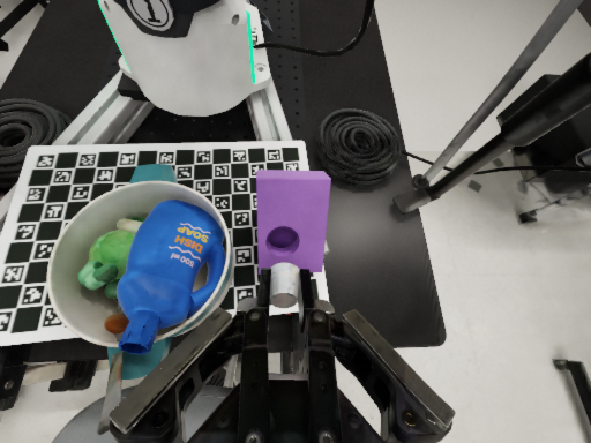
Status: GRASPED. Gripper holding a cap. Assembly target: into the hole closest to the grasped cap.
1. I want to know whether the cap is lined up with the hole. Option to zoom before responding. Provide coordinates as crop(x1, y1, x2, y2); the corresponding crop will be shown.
crop(220, 200, 340, 320)
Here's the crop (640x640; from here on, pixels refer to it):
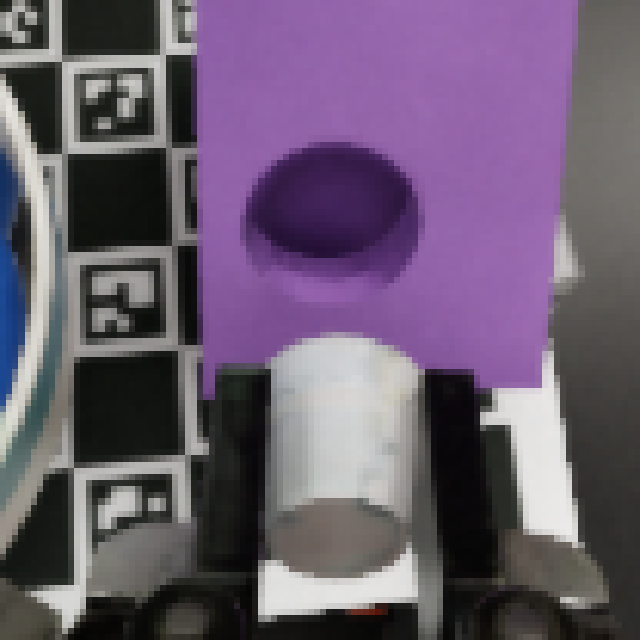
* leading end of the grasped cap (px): (340, 393)
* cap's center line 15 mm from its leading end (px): (338, 482)
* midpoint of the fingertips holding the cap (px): (342, 418)
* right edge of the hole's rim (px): (422, 214)
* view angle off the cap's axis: 50°
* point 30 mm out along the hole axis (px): (347, 334)
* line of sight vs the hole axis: 28°
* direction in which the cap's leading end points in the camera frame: [-0.02, -0.63, 0.78]
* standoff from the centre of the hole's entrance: 21.4 mm
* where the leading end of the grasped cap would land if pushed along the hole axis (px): (330, 312)
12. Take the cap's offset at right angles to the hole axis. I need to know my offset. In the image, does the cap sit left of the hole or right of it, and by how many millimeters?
Left of it, 1.9 mm
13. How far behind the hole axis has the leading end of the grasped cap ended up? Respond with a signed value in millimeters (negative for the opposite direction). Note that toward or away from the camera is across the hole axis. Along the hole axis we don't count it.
15.0
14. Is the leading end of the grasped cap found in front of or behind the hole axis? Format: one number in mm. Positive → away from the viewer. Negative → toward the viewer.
15.0
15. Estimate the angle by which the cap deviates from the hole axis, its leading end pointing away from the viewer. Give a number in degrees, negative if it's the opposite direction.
-15
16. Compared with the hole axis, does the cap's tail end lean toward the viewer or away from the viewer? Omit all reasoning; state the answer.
away
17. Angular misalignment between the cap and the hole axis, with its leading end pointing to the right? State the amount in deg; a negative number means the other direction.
6
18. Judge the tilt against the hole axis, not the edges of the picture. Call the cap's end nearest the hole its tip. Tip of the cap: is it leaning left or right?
Right.
